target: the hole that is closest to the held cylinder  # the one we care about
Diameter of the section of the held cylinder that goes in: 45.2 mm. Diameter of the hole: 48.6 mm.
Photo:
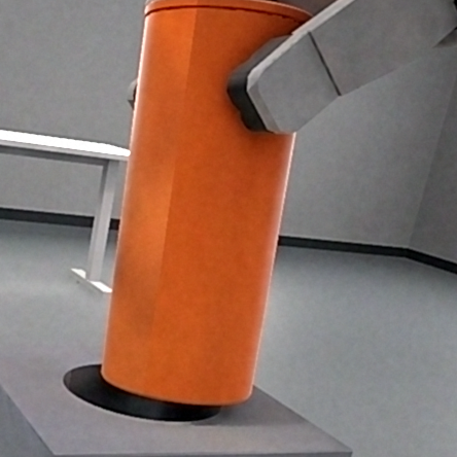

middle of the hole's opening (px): (142, 391)
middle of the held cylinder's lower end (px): (175, 383)
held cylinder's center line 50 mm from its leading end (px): (199, 217)
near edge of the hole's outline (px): (135, 418)
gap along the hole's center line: 5 mm
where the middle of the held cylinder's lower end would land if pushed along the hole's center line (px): (172, 397)
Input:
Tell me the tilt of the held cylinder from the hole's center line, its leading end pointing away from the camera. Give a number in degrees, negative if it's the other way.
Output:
-4
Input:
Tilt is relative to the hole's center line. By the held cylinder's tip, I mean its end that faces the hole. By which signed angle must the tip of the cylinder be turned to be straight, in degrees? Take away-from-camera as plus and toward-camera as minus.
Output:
+4°
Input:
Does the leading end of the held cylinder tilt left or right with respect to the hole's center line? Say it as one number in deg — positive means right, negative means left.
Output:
3
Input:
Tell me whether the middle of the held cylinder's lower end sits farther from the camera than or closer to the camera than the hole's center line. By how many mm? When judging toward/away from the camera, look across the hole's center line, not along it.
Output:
0 mm
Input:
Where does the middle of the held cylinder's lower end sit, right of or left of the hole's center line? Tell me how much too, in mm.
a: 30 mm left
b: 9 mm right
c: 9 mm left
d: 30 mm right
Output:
b
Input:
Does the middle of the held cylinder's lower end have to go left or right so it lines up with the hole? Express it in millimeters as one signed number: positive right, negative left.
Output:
-9
